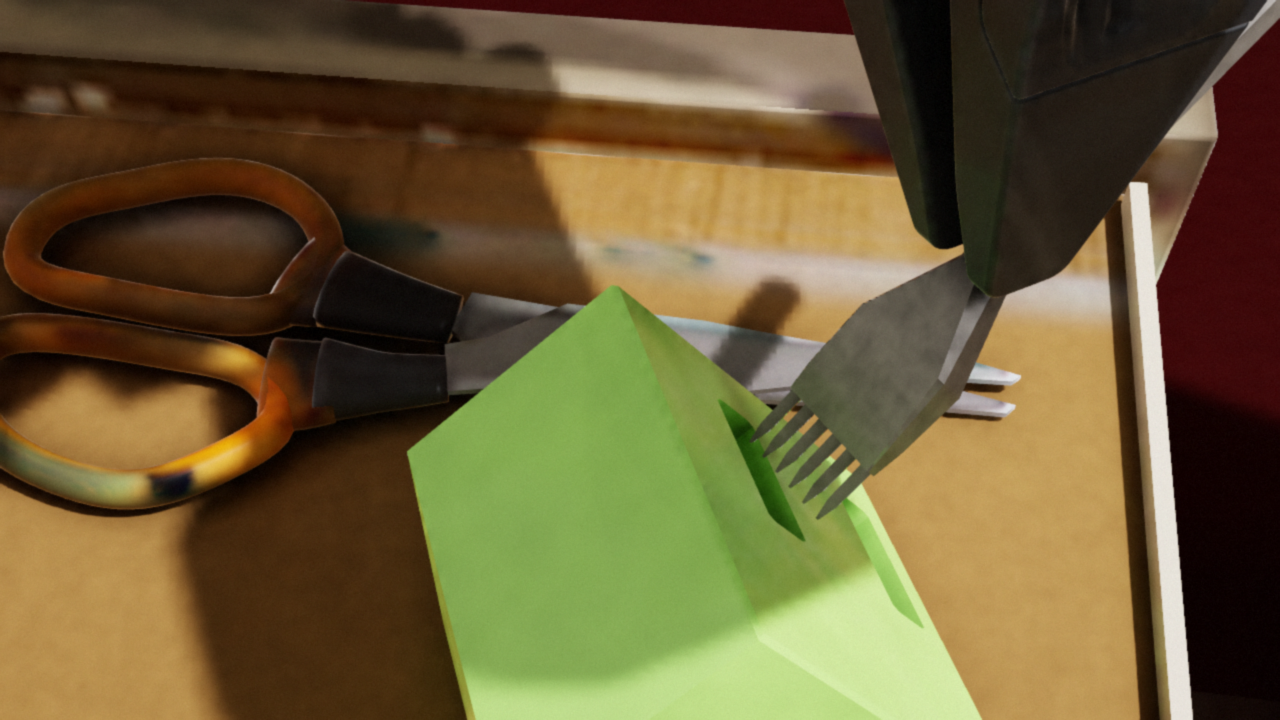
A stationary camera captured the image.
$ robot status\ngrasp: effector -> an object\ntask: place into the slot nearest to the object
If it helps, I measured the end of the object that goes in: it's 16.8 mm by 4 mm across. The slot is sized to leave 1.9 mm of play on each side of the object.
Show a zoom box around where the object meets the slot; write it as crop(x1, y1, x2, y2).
crop(690, 280, 1130, 720)
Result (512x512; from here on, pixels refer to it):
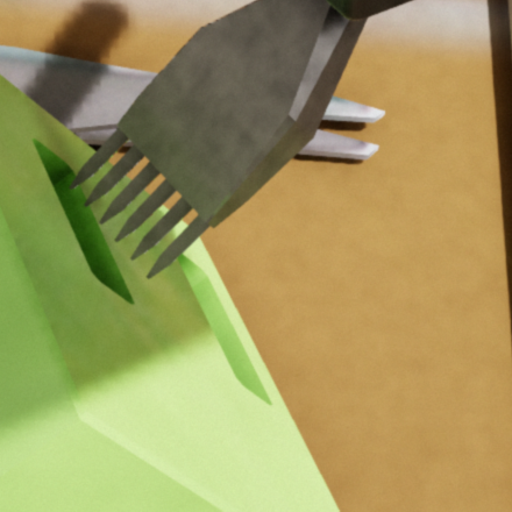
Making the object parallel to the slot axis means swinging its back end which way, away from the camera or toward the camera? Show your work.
If it were straight, the object would be seen about 76° from end-on
It's seen about 84° from end-on
Its back end leans 84 - 76 = 8° away from the camera, so its leading end points toward the camera
Answer: Toward
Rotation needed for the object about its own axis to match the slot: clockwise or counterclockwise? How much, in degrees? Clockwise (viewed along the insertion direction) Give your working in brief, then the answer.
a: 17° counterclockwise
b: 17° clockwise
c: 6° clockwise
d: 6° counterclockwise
Across its leading end, its midline runs from [68, 186] to [149, 280]
Matched to the slot, that would run from [72, 189] to [145, 277]
So it's rolled about 6° counterclockwise
Answer: c
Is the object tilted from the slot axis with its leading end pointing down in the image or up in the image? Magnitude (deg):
9° down
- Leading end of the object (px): [107, 232]
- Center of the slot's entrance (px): [82, 219]
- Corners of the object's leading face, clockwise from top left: [66, 185], [70, 188], [151, 282], [147, 278]
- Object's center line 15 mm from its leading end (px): [213, 125]
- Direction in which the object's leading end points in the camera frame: [-0.69, 0.72, 0.12]
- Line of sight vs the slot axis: 75°
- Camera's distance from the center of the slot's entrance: 20.7 cm
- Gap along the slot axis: 1.5 mm
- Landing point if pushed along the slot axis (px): [96, 241]
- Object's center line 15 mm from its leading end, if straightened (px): [226, 143]
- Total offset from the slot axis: 2.7 mm
